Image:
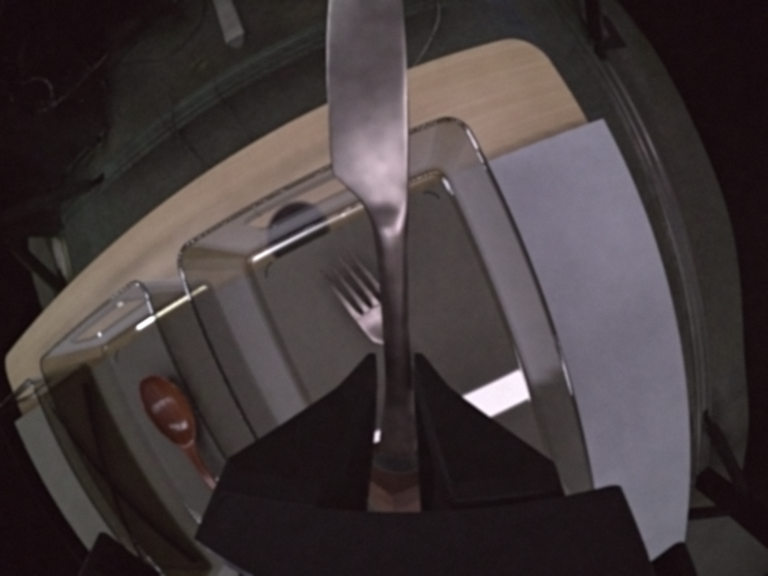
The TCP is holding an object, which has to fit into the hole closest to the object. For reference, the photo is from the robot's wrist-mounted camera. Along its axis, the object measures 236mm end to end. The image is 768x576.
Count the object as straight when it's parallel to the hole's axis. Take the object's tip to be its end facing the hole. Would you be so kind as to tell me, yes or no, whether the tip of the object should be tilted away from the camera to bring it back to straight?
Yes
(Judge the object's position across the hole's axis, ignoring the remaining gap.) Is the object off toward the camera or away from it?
away
